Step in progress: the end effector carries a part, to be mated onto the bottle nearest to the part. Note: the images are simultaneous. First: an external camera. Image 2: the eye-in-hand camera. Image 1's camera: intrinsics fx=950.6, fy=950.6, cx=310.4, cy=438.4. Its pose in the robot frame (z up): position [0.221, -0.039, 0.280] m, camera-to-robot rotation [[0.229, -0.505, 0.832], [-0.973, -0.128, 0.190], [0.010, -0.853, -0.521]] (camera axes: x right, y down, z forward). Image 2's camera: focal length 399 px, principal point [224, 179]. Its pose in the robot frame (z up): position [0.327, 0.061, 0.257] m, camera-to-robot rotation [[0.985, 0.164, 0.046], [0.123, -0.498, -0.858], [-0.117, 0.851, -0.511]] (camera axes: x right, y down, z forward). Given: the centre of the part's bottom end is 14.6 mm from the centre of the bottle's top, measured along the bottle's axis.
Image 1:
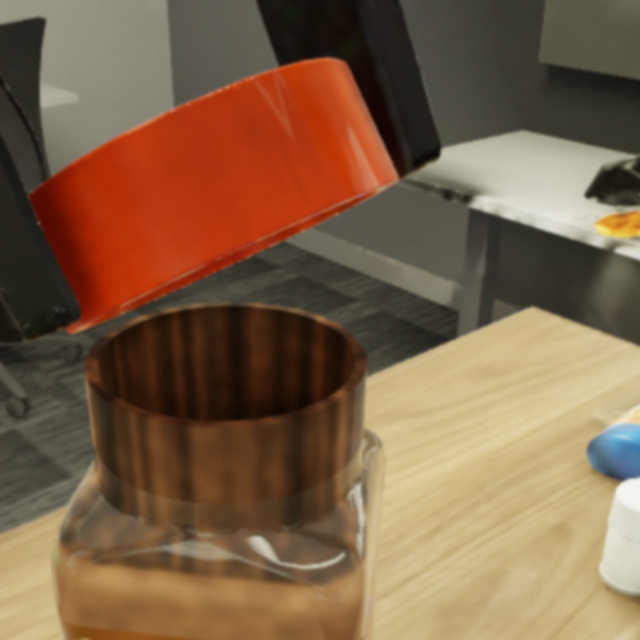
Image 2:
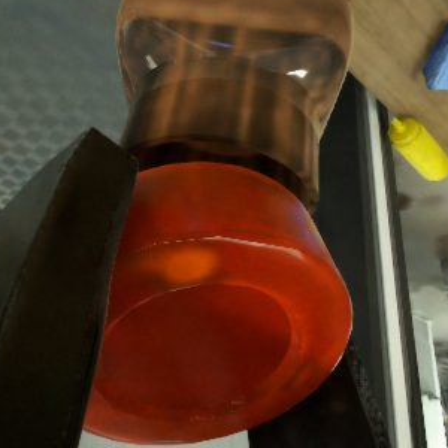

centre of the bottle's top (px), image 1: [226, 357]
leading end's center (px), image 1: [234, 258]
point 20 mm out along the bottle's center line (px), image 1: [220, 210]
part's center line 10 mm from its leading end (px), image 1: [198, 182]
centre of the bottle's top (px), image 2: [212, 197]
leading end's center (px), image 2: [190, 278]
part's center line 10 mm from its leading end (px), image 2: [197, 328]
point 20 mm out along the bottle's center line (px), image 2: [194, 310]
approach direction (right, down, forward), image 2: [0.12, -0.85, 0.51]
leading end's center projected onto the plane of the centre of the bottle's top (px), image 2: [203, 201]
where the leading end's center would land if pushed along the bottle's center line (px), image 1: [237, 363]
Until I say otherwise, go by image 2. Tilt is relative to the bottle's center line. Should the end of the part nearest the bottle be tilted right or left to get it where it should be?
right
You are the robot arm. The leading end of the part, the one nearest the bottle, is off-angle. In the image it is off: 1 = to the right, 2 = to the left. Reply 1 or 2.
2
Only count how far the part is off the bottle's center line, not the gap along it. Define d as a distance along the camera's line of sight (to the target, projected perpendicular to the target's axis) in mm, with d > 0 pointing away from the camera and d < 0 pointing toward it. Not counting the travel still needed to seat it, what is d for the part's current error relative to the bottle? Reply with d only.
2.0
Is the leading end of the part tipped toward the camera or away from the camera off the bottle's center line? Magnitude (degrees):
30° away
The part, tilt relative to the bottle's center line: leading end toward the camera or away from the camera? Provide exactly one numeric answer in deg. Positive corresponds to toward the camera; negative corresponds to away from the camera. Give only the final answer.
-30
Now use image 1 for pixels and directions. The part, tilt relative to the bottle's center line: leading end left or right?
right
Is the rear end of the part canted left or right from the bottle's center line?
left
